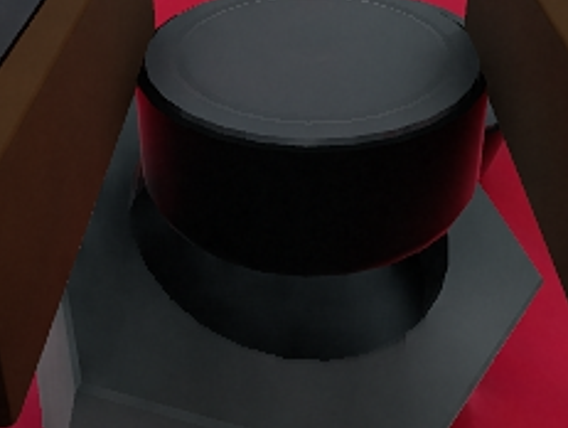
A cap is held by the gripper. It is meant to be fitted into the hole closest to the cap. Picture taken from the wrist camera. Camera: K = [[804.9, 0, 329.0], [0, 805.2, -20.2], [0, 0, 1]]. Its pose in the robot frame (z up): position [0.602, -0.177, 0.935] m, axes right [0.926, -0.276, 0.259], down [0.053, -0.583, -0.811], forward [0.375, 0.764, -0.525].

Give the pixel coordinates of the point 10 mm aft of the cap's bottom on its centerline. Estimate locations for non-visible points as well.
[312, 82]

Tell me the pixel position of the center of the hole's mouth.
[294, 206]

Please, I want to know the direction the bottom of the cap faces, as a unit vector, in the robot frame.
[0.17, -0.25, -0.95]

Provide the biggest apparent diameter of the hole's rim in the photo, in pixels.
329 px

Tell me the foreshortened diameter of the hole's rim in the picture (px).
253 px

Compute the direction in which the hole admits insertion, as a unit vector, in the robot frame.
[0.00, 0.00, -1.00]

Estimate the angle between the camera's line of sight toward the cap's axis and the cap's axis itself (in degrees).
55 degrees

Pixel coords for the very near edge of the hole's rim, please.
[243, 346]

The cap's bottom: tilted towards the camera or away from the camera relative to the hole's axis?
towards

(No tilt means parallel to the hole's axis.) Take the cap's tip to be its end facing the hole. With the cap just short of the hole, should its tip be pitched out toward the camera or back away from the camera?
Back away from the camera

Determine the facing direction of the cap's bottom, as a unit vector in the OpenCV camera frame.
[-0.02, 0.93, 0.37]

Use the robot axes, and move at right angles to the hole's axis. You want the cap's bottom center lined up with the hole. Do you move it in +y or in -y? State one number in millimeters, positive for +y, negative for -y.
-0.1

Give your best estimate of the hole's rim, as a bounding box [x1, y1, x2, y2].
[129, 94, 448, 359]

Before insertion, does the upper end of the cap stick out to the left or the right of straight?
left

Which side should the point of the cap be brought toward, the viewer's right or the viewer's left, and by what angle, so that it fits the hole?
The viewer's left, 16°

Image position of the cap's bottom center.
[311, 165]

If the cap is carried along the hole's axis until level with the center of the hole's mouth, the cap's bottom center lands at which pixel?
[297, 204]

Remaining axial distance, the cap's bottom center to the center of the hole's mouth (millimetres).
6.2 mm

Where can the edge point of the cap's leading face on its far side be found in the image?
[344, 87]
